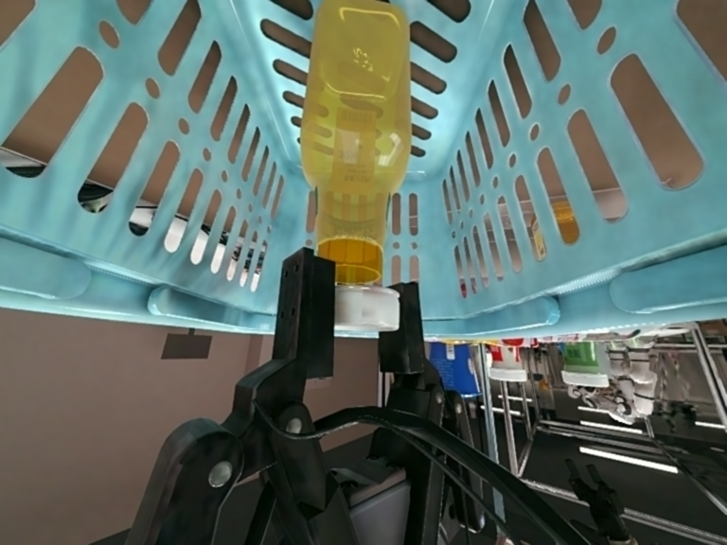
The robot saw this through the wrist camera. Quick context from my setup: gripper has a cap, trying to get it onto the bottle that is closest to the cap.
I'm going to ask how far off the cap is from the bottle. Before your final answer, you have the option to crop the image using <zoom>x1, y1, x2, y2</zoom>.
<zoom>300, 250, 440, 390</zoom>
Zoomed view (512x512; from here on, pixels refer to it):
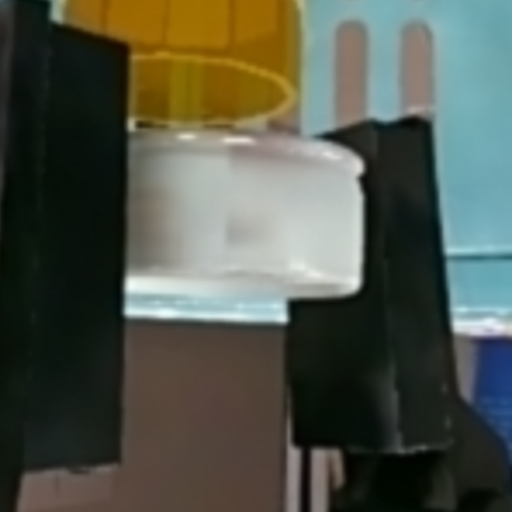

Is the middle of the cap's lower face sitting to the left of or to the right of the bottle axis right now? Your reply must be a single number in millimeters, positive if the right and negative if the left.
6

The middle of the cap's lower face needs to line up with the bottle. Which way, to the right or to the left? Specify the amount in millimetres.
6 mm left

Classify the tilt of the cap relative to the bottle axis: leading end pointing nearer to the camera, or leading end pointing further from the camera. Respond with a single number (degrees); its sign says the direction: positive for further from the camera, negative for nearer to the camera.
-1

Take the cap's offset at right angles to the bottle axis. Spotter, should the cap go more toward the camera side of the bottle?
Yes

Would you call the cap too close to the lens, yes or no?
No

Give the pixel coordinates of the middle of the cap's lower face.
(217, 160)

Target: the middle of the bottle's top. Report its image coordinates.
(176, 94)

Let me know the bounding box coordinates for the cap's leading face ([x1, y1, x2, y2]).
[71, 125, 361, 186]

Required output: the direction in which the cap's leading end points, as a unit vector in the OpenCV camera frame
[0.03, -0.96, 0.29]

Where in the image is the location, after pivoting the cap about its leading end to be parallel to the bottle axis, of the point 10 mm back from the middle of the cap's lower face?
(214, 234)

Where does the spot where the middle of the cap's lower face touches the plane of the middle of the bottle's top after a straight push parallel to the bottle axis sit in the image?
(219, 102)
